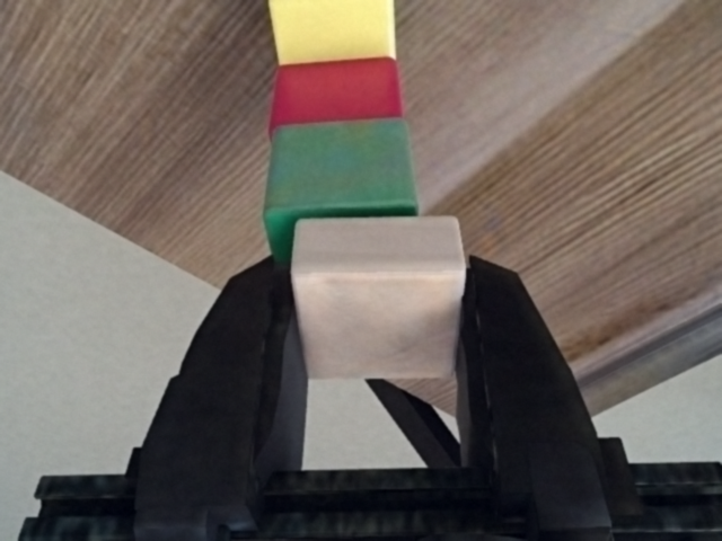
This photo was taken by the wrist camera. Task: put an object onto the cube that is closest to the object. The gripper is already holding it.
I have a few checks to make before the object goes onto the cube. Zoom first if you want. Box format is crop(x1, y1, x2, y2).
crop(250, 70, 600, 420)
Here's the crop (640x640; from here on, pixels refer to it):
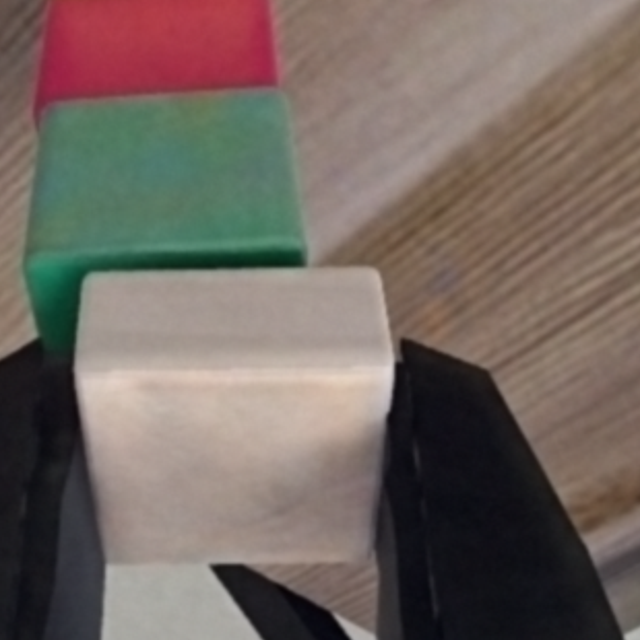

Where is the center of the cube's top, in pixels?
(174, 354)

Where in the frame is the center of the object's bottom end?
(232, 369)

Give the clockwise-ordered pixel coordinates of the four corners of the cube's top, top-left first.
(15, 258), (308, 241), (310, 437), (61, 449)

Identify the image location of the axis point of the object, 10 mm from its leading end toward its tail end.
(233, 439)

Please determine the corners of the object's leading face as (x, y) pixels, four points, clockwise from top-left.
(82, 264), (379, 258), (359, 460), (109, 464)

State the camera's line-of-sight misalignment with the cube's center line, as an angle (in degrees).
44.8°

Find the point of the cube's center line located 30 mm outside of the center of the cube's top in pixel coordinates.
(170, 583)

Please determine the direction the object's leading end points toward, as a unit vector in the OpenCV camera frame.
[0.01, -0.71, 0.71]

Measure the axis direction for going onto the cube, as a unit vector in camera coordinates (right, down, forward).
[0.00, -0.71, 0.70]

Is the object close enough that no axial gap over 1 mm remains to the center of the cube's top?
no

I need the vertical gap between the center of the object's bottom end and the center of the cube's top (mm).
3 mm

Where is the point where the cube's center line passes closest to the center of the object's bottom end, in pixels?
(173, 373)

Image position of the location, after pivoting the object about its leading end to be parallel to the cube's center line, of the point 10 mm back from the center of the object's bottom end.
(234, 439)

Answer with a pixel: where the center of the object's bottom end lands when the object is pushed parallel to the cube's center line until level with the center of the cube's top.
(231, 350)

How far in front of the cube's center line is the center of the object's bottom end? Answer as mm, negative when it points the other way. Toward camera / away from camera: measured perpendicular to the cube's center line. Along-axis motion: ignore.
+1

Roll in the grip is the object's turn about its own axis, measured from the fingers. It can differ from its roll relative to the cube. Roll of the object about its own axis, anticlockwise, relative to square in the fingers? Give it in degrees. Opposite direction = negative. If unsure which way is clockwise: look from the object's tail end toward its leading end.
-1.4

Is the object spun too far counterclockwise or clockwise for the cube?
Clockwise
